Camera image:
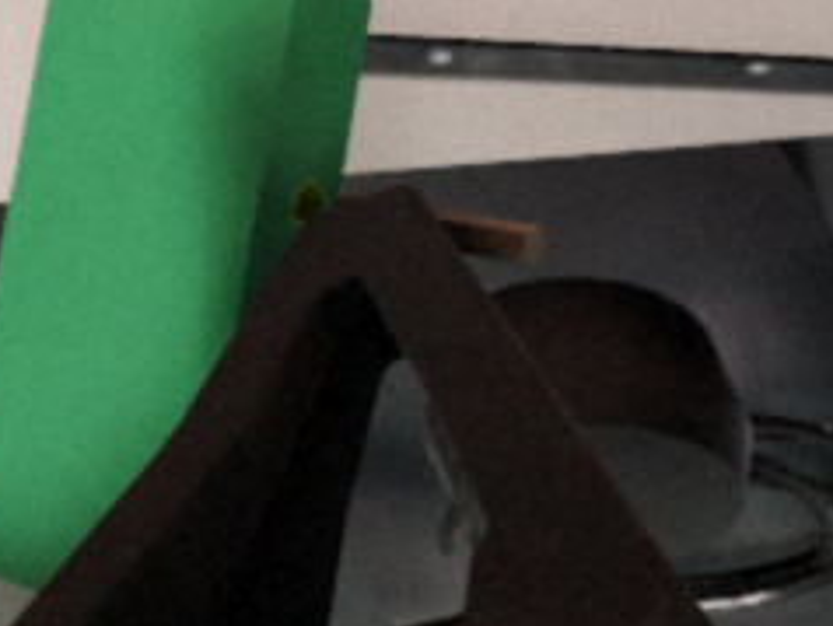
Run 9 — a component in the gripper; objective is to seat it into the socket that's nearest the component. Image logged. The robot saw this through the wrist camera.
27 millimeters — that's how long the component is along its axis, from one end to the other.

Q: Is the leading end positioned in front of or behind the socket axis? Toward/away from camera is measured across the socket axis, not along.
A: In front

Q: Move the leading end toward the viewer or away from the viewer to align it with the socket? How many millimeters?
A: Away, 4.0 mm

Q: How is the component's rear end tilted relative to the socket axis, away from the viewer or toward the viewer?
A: Toward

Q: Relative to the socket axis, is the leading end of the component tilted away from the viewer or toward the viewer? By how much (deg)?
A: Away, 7.4°

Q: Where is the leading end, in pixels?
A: [343, 212]

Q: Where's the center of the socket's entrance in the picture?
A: [308, 205]

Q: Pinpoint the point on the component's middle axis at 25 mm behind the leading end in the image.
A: [519, 243]

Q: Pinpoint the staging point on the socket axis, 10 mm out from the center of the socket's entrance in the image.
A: [376, 215]

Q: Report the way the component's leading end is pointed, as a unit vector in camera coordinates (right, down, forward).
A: [-0.73, -0.10, 0.68]

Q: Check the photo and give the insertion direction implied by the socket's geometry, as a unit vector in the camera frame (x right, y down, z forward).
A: [-0.81, -0.09, 0.58]

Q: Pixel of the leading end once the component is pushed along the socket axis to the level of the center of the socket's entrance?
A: [290, 204]

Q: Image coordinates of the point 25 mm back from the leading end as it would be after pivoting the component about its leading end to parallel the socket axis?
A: [535, 240]
